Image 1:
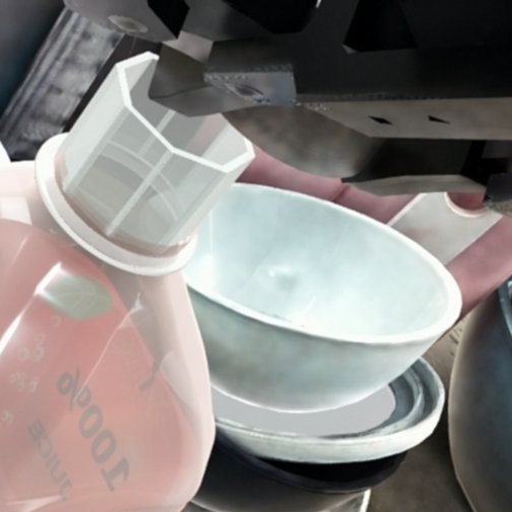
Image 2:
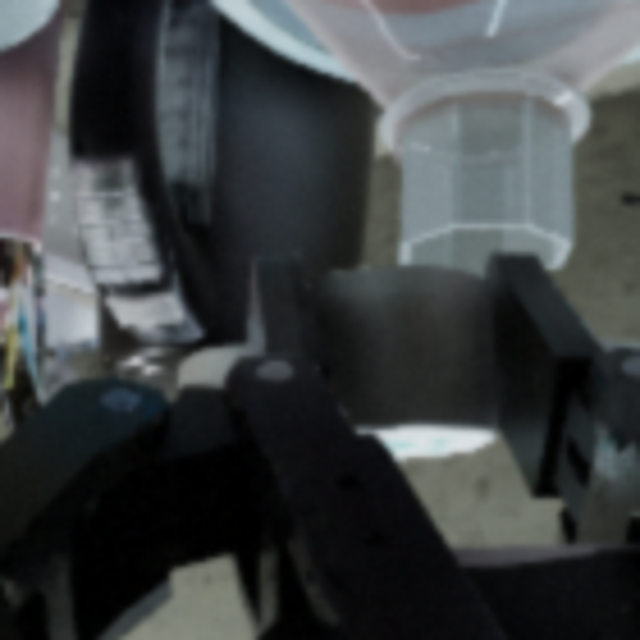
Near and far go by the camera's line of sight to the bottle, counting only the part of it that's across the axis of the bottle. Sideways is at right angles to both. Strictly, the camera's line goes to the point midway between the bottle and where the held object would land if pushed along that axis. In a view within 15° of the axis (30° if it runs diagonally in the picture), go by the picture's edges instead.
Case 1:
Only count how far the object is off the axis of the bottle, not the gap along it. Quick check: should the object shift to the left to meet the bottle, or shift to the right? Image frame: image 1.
It should shift to the left.
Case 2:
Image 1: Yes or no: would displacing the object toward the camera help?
Yes
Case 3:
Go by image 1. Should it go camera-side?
Yes.
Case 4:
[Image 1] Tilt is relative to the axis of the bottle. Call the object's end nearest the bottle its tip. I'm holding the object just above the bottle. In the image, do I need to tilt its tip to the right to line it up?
No
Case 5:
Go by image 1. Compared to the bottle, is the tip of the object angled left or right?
Right.
